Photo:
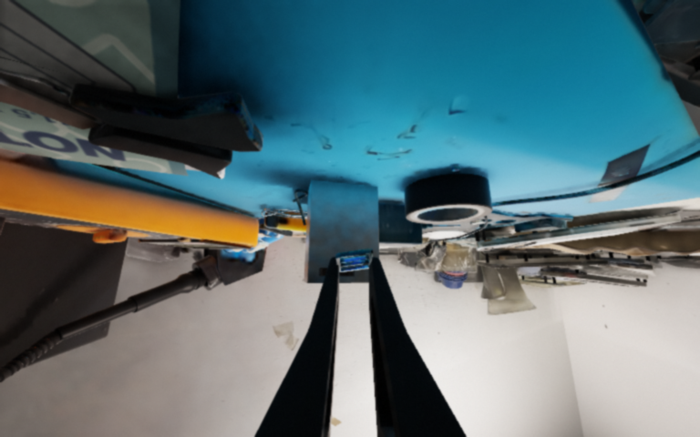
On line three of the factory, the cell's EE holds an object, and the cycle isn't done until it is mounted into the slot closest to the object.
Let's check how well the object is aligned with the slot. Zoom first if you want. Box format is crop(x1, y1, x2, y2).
crop(300, 210, 430, 340)
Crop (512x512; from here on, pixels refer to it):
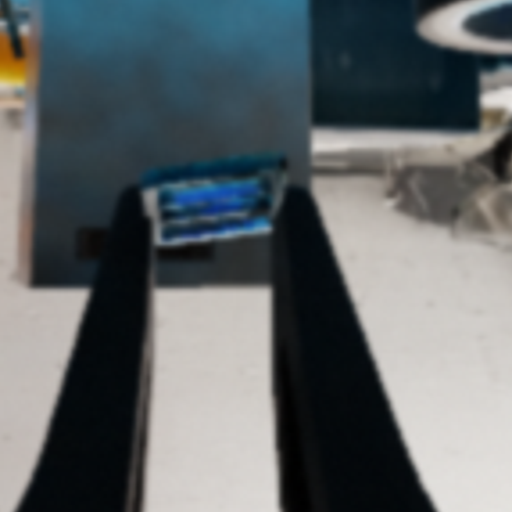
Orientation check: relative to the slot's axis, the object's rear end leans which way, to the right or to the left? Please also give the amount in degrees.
10.3° left
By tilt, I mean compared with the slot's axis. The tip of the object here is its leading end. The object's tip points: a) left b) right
b
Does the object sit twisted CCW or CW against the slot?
It sits twisted 6.9° CCW.
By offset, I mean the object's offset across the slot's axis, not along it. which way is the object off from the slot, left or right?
right
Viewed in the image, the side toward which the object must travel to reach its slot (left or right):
Left
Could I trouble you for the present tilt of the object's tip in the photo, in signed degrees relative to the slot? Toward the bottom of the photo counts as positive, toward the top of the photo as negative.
+7.8°
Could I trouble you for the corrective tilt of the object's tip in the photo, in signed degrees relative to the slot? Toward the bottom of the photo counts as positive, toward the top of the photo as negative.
-7.8°
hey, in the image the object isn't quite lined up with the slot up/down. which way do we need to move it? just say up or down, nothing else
down
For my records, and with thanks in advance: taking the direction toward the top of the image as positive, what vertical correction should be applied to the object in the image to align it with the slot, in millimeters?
-1.7 mm
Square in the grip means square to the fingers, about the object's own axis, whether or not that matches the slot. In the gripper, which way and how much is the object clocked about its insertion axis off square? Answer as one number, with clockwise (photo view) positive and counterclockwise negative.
-7.9°
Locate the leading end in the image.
(213, 231)
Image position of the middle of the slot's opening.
(146, 244)
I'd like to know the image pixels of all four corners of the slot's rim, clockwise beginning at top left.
(82, 228), (209, 230), (209, 260), (81, 259)
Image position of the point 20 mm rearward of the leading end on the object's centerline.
(229, 204)
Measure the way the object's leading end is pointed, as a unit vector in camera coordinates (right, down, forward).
[-0.07, 0.35, 0.94]
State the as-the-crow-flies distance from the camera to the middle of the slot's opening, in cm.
14.8 cm
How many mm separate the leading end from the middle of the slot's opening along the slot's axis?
Unclear from nearly end-on: probably 11 to 27 mm. A side view would help.
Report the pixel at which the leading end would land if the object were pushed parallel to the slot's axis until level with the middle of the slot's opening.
(171, 233)
